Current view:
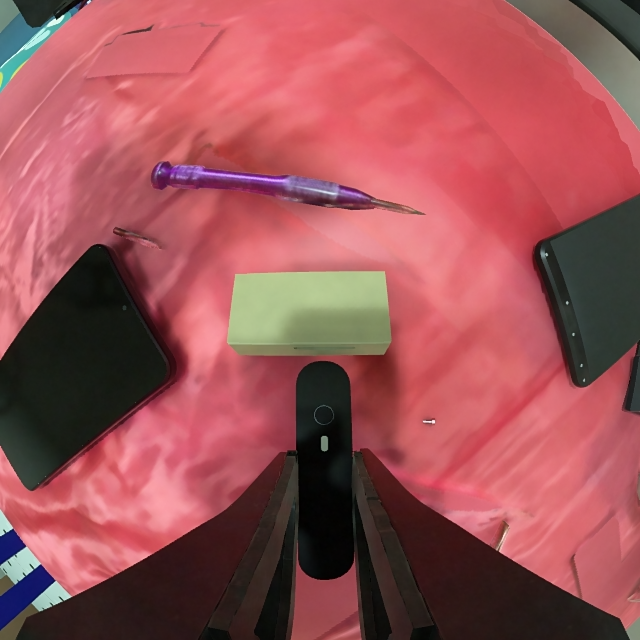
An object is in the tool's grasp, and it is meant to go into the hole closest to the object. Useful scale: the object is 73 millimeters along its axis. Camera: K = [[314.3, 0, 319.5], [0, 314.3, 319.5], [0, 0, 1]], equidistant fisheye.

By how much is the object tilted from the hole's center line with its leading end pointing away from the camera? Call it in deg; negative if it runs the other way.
-1

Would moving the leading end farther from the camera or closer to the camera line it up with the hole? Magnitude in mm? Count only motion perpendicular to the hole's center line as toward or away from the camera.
closer, 6.8 mm

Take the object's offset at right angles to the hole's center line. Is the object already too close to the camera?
No

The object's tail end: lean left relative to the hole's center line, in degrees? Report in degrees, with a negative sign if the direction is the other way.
-1

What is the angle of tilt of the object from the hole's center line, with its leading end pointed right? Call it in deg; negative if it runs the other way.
-1

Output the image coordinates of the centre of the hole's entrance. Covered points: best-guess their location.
[324, 348]

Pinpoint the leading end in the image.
[322, 361]

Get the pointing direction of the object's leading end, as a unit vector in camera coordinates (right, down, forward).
[-0.02, -0.93, 0.37]

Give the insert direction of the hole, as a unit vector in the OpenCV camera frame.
[0.00, -0.92, 0.38]

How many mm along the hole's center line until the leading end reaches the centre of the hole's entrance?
2.3 mm

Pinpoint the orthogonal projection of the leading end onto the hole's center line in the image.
[324, 355]

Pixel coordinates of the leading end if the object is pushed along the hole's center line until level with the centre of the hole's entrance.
[322, 354]
